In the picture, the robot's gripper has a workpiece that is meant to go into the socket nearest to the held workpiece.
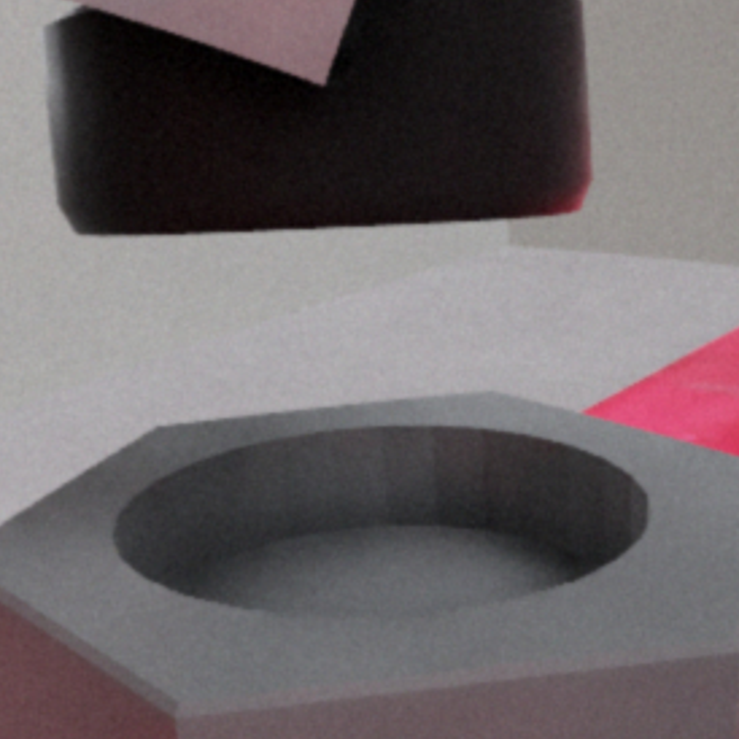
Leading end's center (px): (326, 213)
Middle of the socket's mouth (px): (380, 502)
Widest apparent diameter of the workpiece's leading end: 522 px
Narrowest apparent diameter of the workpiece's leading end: 29 px
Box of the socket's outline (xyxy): [114, 425, 651, 615]
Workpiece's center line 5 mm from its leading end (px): (320, 138)
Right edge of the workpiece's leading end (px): (585, 208)
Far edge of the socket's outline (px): (372, 426)
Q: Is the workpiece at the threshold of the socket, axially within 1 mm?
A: No
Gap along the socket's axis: 19 mm
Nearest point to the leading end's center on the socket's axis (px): (357, 221)
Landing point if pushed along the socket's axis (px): (350, 478)
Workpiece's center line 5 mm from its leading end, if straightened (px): (318, 138)
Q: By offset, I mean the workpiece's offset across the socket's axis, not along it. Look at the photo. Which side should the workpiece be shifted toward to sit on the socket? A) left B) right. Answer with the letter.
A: B
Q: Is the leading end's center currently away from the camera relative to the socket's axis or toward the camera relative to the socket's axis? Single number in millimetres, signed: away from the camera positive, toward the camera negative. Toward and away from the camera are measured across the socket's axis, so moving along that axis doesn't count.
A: 5
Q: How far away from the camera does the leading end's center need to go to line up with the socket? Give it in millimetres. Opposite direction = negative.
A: -5
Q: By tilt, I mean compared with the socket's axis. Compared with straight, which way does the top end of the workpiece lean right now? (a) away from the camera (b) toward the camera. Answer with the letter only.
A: a
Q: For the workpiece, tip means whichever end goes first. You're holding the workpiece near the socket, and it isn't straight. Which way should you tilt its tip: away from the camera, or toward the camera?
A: away
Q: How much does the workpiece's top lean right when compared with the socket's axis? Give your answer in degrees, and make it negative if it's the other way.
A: 2
